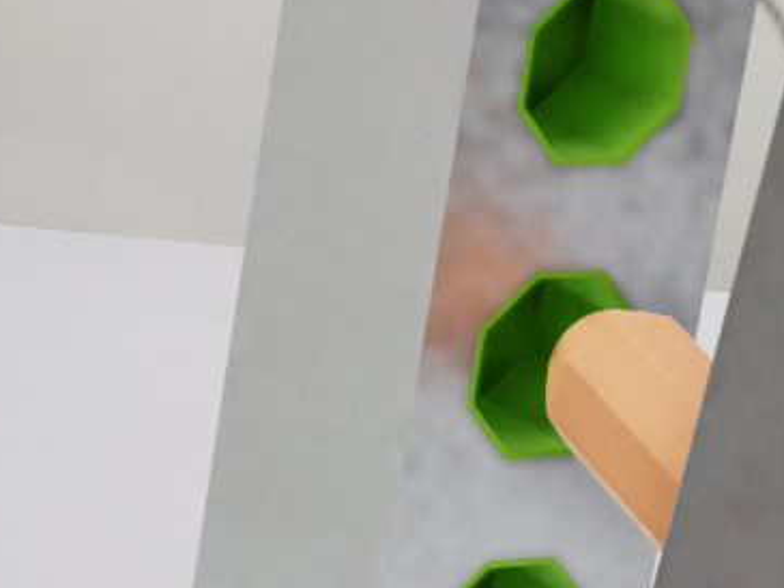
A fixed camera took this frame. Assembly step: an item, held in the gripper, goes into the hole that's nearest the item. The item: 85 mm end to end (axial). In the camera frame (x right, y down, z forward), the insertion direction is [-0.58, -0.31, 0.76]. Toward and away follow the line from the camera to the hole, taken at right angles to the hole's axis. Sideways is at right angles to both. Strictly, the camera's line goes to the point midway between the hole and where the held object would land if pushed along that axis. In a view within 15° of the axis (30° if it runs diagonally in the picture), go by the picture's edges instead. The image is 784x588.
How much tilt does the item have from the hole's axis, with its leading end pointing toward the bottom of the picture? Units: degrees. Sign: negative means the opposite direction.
-13
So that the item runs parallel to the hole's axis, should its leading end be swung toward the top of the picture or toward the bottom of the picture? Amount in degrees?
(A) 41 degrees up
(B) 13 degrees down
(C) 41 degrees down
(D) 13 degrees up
B
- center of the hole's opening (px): (554, 364)
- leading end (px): (592, 351)
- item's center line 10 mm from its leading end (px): (638, 403)
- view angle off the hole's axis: 40 degrees
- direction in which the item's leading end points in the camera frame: [-0.51, -0.54, 0.67]
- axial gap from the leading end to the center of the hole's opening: 6 mm
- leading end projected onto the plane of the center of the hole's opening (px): (560, 333)
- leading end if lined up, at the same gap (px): (585, 382)
